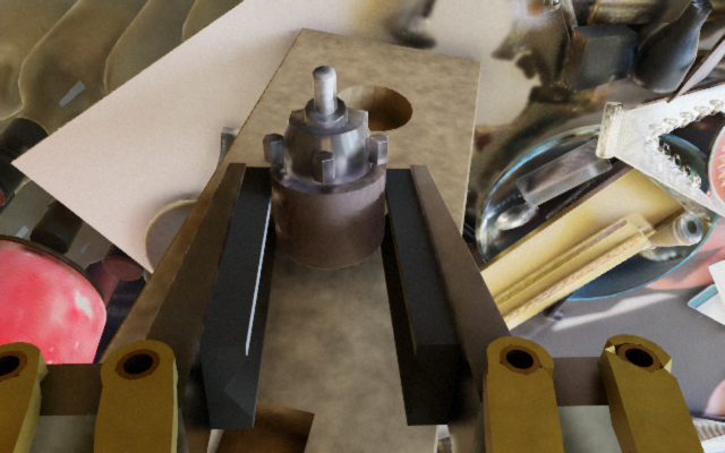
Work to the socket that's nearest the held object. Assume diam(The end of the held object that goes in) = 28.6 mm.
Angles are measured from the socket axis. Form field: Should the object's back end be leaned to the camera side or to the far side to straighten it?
The back end should be leaned 12° to the camera side.
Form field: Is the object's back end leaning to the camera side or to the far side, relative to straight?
The back end leans 12° to the far side.
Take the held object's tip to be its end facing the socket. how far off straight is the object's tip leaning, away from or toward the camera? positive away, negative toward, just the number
-12°
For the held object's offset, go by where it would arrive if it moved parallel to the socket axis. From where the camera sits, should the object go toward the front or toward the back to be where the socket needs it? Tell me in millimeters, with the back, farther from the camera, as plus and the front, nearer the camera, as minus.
+9 mm
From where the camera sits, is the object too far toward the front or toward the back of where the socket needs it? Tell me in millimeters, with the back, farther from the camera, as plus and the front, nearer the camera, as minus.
-9 mm
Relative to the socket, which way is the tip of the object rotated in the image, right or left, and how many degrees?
Right, 5 degrees
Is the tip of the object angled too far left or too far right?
Too far right
